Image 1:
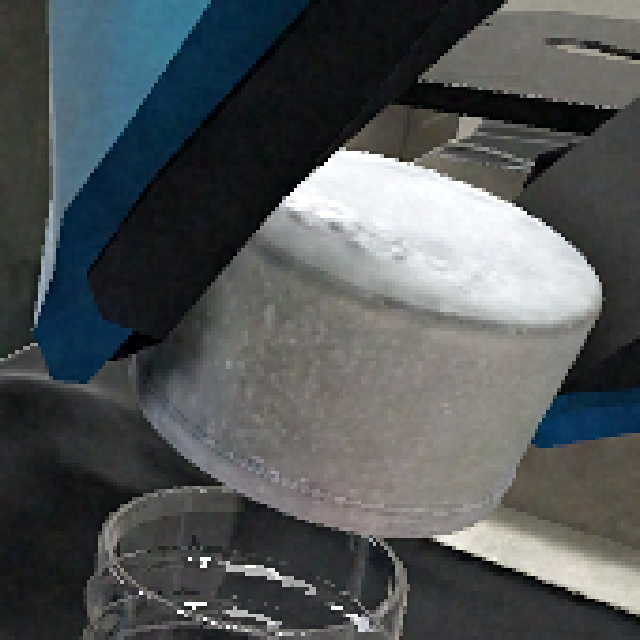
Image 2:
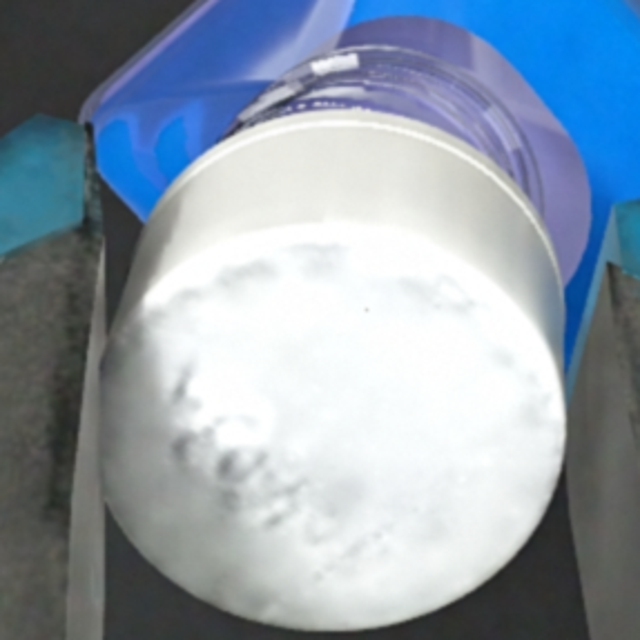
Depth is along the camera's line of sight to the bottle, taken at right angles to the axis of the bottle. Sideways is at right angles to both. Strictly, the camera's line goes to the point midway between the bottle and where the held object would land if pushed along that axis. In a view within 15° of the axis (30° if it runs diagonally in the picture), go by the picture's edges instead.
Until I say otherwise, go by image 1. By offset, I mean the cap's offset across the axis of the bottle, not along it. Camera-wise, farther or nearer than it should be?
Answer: Farther

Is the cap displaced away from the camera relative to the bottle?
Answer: Yes

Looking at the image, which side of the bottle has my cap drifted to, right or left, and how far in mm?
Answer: Right, 3.7 mm

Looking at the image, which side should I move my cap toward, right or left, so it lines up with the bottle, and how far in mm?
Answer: Left, 3.7 mm

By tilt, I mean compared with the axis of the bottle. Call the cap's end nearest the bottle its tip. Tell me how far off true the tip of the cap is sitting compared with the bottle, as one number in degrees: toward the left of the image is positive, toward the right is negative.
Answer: 11°

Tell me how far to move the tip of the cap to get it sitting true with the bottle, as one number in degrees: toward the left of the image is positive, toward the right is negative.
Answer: -11°

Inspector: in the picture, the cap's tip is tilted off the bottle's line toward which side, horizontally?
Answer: Left

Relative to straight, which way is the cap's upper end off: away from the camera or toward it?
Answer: Its upper end is off toward the camera.
